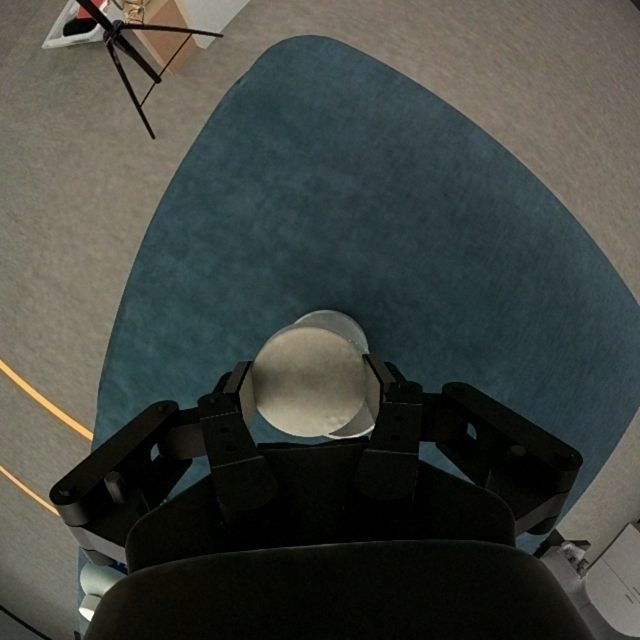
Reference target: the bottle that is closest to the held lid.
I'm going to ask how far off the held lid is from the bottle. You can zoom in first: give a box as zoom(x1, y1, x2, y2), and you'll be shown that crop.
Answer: zoom(180, 200, 450, 470)
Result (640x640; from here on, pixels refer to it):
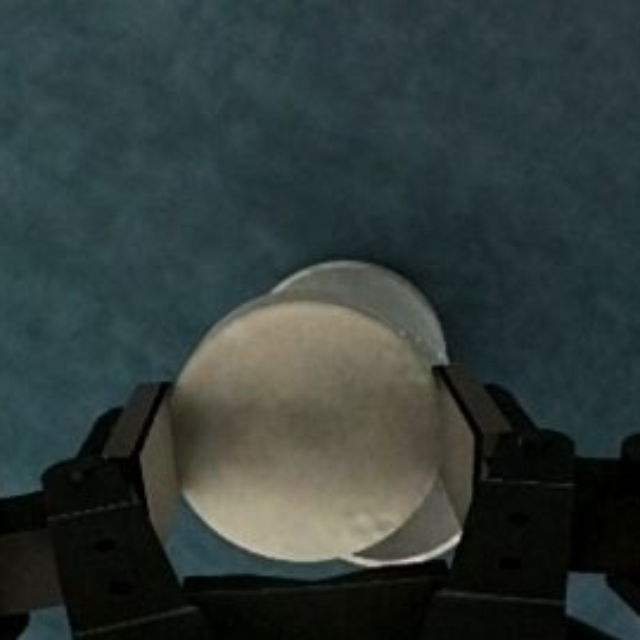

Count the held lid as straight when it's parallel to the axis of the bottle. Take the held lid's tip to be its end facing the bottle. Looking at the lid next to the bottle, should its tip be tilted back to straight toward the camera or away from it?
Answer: Its tip should be tilted back toward the camera.

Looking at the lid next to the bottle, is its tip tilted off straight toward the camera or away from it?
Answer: Its tip is tilted off away from the camera.

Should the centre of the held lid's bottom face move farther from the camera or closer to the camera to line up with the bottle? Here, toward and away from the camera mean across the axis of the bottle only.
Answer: farther

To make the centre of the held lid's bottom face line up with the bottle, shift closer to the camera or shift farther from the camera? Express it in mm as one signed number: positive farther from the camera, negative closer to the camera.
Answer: 23.1

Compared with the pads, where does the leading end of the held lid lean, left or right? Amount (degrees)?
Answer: 0 degrees
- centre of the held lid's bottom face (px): (304, 409)
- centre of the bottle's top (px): (394, 480)
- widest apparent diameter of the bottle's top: 209 px
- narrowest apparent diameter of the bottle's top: 182 px
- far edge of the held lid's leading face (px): (330, 517)
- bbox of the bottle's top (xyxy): [289, 381, 496, 567]
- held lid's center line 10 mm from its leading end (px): (305, 425)
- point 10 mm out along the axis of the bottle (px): (401, 500)
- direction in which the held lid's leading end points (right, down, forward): [-0.05, -0.15, 0.99]
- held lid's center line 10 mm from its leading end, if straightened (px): (306, 427)
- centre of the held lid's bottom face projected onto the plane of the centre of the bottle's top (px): (303, 405)
